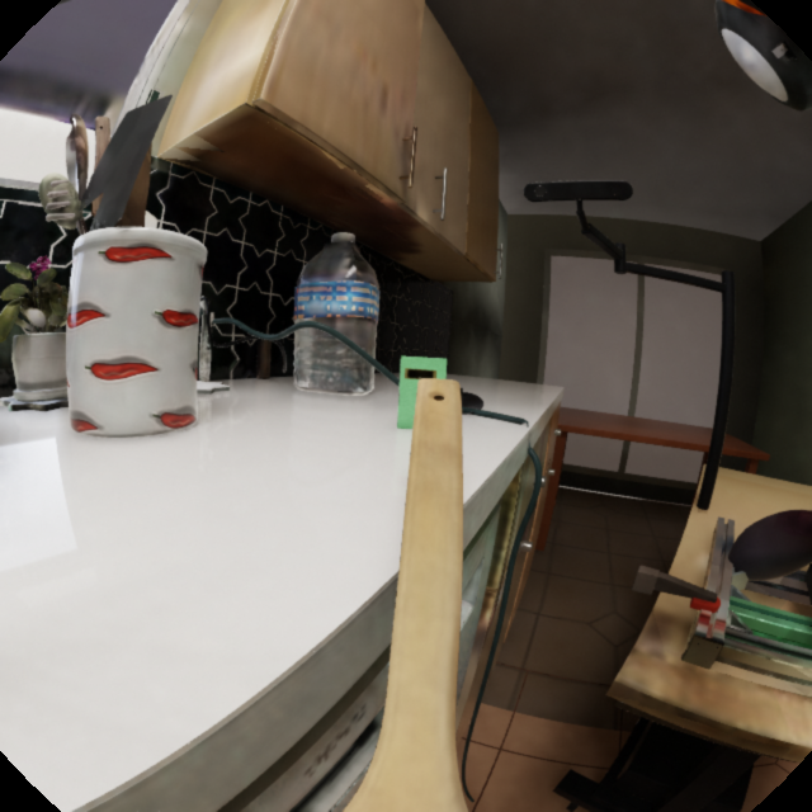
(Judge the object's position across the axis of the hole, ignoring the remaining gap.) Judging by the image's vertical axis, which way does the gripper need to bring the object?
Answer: Down
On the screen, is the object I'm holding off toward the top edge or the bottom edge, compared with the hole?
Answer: top
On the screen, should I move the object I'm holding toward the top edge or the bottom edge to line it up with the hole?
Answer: bottom
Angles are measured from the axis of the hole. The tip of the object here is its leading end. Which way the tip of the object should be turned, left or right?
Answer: It should be turned to the left.
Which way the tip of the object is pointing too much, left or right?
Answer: It points too much to the right.
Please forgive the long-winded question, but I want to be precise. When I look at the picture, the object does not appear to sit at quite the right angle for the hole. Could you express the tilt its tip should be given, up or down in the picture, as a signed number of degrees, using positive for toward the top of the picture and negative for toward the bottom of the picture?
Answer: -25°
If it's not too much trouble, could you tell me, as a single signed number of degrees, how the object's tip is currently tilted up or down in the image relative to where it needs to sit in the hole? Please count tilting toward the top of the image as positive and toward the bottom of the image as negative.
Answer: +25°
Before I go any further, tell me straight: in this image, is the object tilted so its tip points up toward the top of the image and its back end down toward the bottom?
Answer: Yes
